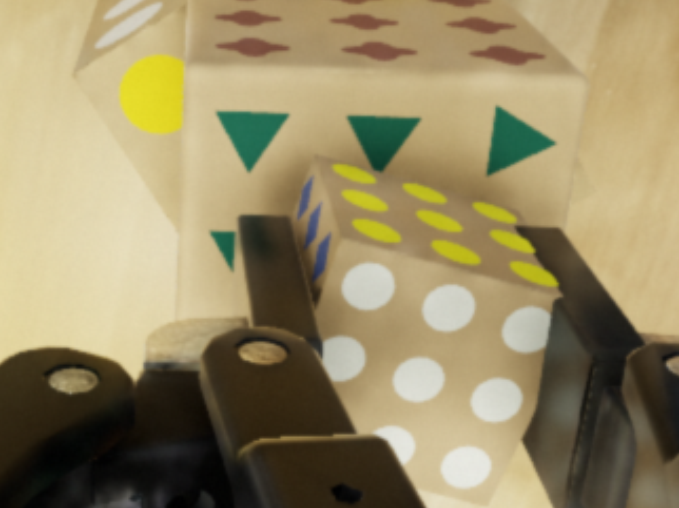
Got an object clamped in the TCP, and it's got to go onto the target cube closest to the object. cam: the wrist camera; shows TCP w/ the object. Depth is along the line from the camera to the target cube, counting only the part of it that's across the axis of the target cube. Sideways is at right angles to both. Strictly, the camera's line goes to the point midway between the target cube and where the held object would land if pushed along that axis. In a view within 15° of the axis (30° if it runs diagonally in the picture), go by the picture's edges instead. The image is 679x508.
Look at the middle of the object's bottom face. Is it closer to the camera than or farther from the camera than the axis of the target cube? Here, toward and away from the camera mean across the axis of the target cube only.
farther
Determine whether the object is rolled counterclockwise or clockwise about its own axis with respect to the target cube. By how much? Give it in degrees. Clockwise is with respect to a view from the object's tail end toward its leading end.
clockwise, 14.4 deg
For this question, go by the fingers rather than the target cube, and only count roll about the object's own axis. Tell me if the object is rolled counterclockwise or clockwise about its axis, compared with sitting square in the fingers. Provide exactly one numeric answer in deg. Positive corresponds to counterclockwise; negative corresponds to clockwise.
-14.4
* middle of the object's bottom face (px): [379, 275]
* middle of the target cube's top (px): [369, 255]
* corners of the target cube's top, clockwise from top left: [186, 64], [594, 77], [534, 428], [172, 411]
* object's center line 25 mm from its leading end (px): [411, 361]
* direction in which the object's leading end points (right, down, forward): [0.04, -0.38, 0.92]
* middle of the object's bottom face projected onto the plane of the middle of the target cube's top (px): [377, 270]
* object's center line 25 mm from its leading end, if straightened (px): [406, 361]
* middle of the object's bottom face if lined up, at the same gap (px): [371, 261]
